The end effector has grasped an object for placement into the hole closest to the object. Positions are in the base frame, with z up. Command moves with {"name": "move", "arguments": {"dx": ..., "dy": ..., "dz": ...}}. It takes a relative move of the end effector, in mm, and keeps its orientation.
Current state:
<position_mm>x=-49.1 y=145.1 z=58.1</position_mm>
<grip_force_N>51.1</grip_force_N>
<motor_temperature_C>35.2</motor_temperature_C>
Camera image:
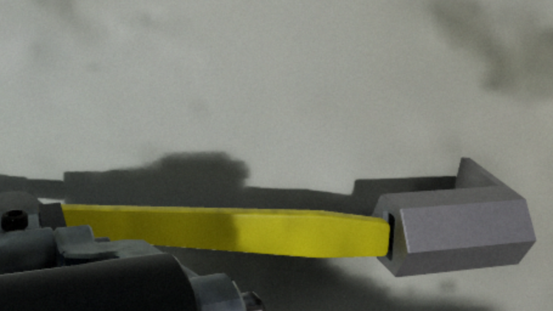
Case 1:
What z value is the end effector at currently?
58.1 mm
